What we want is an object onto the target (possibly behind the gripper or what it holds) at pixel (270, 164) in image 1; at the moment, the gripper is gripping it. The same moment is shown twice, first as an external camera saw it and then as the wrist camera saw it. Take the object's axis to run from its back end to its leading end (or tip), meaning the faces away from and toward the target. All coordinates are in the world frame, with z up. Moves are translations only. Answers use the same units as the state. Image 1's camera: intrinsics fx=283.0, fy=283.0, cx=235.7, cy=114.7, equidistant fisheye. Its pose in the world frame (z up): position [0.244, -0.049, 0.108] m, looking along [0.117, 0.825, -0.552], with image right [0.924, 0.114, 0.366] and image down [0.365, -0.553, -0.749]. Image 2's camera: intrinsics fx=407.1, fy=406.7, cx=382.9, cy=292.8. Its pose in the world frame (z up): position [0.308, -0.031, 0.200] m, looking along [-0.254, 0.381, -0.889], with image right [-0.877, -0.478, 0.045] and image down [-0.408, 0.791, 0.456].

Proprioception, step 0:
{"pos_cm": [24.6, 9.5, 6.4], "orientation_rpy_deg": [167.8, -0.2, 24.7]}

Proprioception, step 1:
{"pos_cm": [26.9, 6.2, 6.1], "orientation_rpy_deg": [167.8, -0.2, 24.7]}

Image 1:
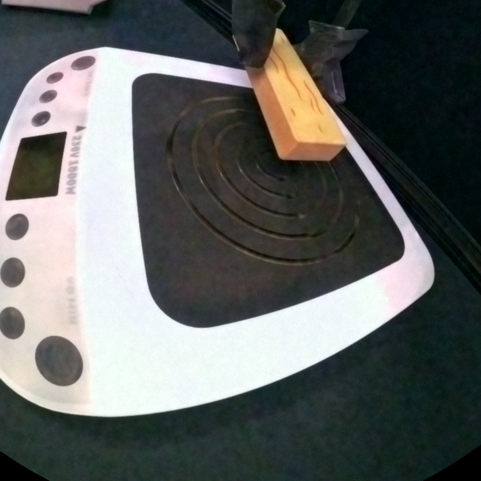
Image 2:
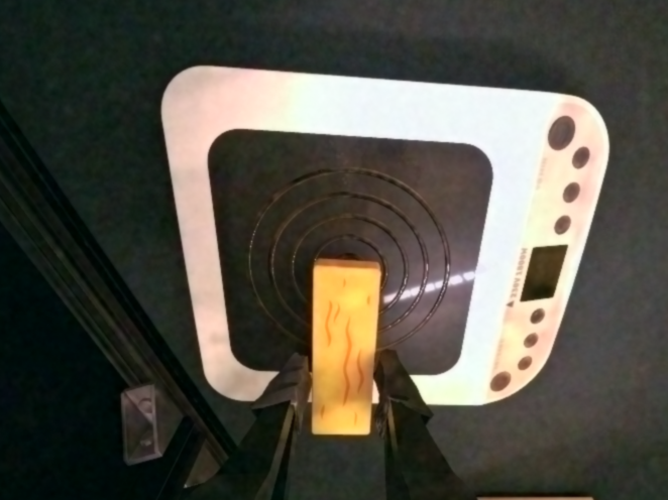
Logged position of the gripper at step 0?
[24.6, 9.5, 6.4]
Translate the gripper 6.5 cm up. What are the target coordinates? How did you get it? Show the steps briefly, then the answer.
Now at [26.9, 6.2, 6.1]
Move by [0.0, 0.0, 6.5]
x: 26.9 + 0.0 = 26.9
y: 6.2 + 0.0 = 6.2
z: 6.1 + 6.5 = 12.6
So: [26.9, 6.2, 12.6]
